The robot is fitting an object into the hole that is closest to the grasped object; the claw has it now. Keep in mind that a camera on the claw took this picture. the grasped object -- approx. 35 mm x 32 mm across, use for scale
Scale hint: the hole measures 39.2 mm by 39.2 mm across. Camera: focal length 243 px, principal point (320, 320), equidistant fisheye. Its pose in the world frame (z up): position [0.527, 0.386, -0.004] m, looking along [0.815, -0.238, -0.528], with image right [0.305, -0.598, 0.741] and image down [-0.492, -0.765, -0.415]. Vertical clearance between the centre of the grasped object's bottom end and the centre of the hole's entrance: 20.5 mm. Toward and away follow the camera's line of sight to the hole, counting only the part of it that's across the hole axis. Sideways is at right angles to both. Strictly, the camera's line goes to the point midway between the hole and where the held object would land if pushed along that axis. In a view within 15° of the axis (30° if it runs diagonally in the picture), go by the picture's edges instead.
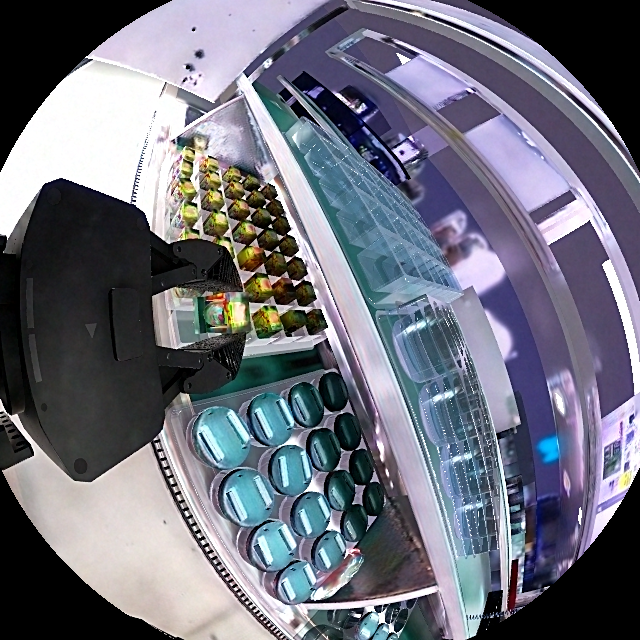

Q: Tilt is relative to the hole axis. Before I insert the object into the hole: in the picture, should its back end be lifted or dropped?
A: Lifted
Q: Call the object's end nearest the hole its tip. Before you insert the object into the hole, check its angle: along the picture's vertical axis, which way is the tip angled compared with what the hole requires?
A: Up
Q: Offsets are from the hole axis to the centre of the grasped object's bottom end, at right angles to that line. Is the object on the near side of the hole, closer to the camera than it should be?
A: No
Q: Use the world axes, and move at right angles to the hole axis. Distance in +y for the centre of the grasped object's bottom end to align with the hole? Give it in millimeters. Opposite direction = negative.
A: 1.8
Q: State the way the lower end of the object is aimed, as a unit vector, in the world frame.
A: [0.17, 0.36, -0.92]
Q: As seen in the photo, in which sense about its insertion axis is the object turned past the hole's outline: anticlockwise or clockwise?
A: anticlockwise
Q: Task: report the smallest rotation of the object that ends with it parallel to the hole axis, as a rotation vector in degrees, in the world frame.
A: [-21, 10, 0]
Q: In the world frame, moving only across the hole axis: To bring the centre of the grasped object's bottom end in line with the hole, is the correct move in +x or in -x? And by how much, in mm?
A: -x, 3.4 mm
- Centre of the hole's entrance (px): (195, 323)
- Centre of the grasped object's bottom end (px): (207, 314)
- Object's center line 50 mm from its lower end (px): (238, 312)
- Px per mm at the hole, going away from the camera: 0.8
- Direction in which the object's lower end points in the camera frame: [-0.84, 0.02, 0.53]
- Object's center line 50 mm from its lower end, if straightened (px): (233, 287)
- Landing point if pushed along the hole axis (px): (198, 323)
